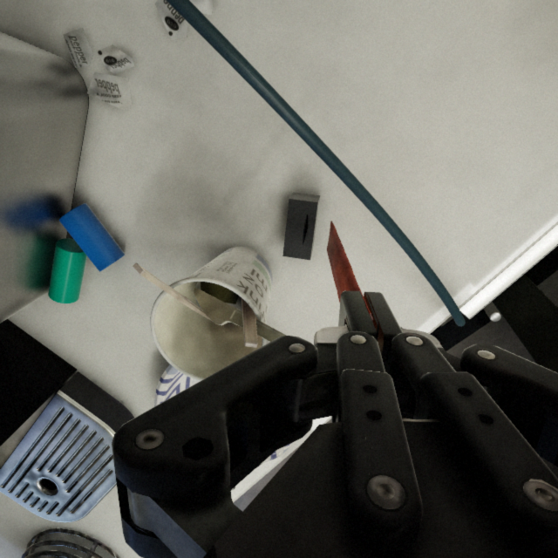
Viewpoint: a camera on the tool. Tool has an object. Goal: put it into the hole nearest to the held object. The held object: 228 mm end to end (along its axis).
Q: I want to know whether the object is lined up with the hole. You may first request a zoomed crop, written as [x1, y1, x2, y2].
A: [290, 190, 390, 290]
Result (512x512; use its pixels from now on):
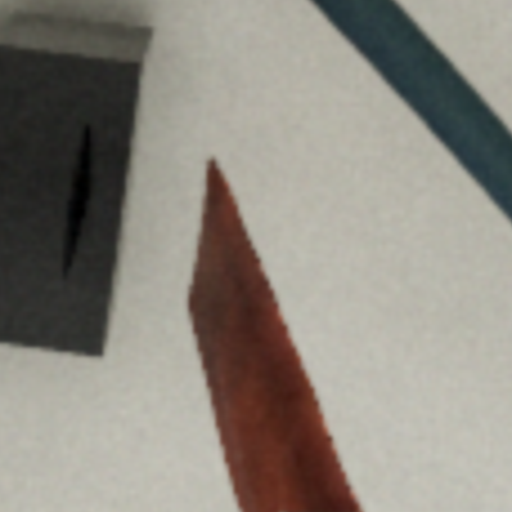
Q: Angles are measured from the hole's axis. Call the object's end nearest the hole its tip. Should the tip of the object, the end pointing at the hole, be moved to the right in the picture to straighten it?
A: Yes
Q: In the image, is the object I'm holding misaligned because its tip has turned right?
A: No
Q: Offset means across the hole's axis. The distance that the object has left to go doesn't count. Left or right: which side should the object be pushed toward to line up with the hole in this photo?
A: left
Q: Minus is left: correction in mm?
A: -20.5 mm
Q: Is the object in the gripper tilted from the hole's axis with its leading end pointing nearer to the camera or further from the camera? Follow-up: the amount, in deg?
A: 7.8° further
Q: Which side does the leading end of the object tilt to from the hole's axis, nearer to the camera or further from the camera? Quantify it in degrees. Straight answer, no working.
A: 7.8° further
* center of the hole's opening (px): (78, 203)
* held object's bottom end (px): (200, 230)
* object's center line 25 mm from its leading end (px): (209, 259)
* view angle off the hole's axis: 16.9°
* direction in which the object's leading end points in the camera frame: [0.06, -0.27, 0.96]
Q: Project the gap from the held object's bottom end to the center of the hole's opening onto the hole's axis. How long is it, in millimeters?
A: Can't tell exactly from this far: roughly 0 to 15 mm. A closer look would help.
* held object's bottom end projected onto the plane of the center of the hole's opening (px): (201, 225)
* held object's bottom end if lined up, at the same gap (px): (76, 208)
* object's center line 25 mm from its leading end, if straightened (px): (192, 277)
